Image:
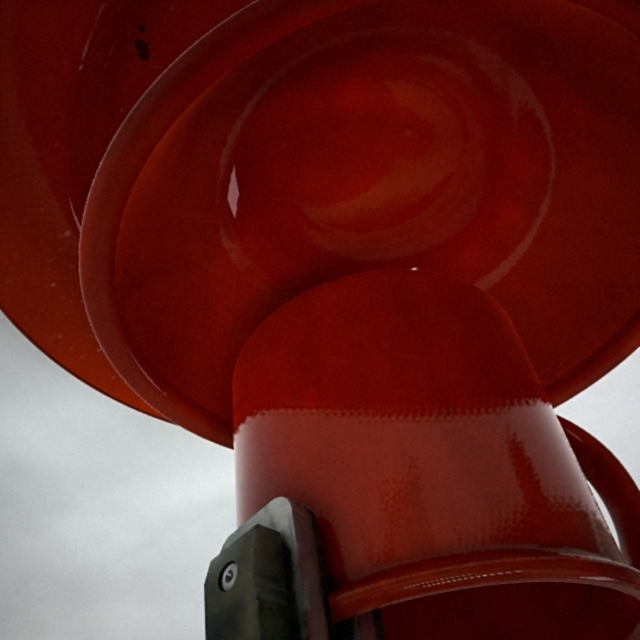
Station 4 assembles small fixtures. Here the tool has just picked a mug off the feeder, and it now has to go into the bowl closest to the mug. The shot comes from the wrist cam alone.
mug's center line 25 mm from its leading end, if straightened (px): [392, 442]

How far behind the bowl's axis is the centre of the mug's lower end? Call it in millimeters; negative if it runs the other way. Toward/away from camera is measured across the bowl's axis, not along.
23.3
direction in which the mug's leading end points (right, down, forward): [-0.13, -0.72, 0.68]
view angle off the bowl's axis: 45.7 degrees
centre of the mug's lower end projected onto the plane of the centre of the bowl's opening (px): [371, 358]
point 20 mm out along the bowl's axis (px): [435, 341]
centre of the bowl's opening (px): [415, 284]

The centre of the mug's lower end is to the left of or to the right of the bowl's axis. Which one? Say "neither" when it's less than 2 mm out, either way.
left

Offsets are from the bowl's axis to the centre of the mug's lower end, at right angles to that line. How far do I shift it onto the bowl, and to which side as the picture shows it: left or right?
17.3 mm to the right
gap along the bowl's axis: 4.1 mm
